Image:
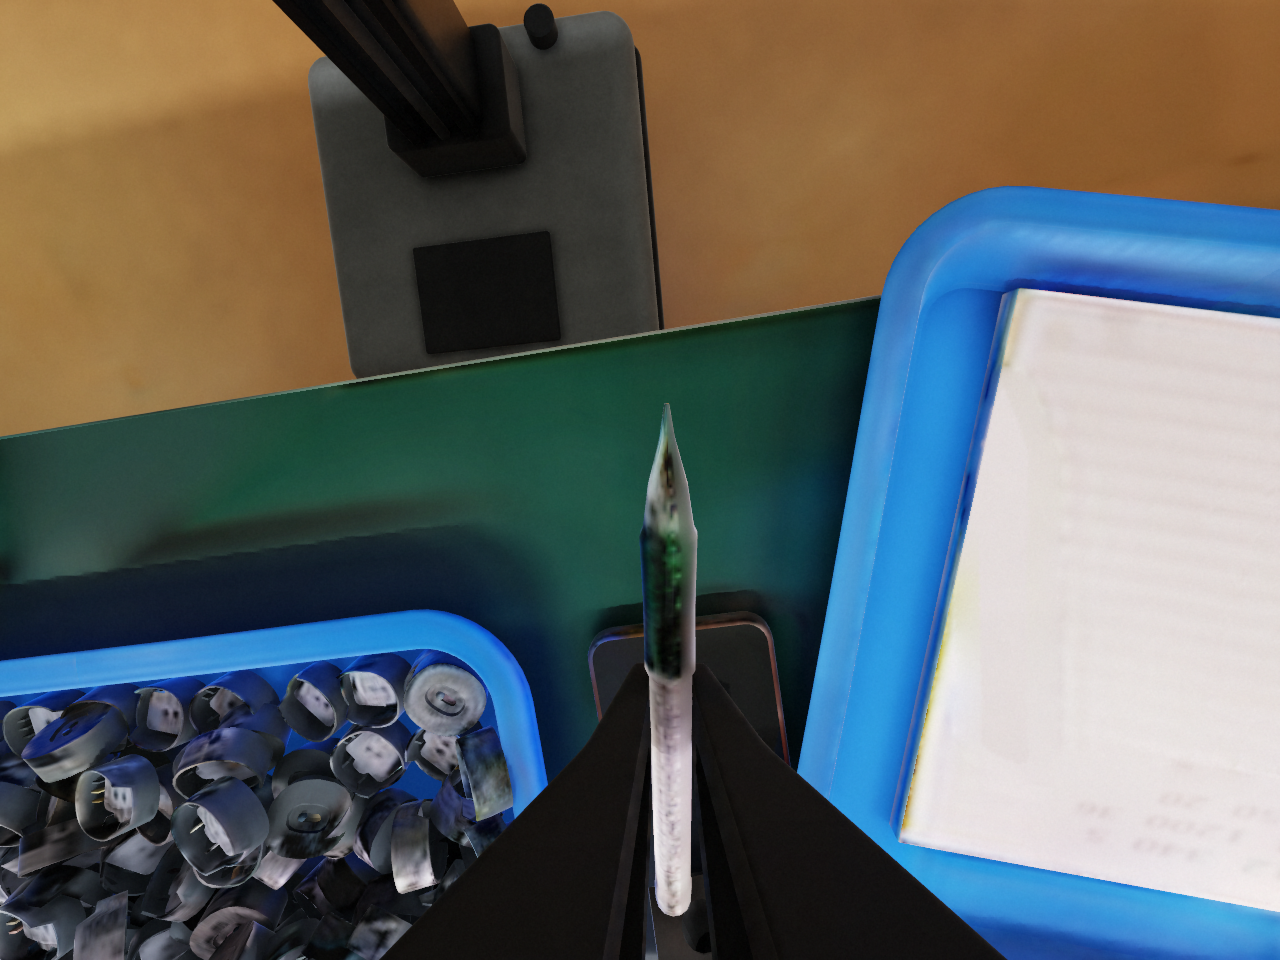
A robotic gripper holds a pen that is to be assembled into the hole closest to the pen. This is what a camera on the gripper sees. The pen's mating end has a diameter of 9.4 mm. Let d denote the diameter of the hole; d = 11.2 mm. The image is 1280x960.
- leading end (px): [673, 898]
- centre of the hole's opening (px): [702, 925]
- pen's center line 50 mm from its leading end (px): [672, 771]
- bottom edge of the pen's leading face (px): [674, 919]
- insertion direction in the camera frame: [0.17, 0.78, 0.61]
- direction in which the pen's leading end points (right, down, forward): [0.03, 0.90, 0.44]
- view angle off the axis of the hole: 13°
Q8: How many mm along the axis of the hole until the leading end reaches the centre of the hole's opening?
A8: Can't tell exactly from nearly end-on: roughly 0 to 11 mm. A look from the side would settle it.
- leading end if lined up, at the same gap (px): [699, 915]
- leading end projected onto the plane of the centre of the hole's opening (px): [677, 908]
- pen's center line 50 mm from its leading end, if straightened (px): [639, 824]
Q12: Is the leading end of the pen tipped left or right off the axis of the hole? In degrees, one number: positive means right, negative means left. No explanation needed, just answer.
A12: -8
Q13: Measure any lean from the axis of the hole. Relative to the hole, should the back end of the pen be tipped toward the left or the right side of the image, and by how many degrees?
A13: Toward the left side, 8 degrees
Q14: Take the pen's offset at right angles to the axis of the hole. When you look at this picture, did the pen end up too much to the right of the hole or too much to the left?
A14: left
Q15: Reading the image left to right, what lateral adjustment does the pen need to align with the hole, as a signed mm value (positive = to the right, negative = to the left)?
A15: +6.3 mm
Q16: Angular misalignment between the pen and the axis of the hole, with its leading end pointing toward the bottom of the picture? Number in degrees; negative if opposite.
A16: 12
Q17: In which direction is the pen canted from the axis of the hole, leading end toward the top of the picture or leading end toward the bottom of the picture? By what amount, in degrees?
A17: down, 12°
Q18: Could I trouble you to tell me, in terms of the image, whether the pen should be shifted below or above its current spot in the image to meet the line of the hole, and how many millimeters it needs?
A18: Below, 3.7 mm
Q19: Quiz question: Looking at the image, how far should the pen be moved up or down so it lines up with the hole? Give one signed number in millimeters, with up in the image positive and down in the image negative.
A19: -3.7 mm
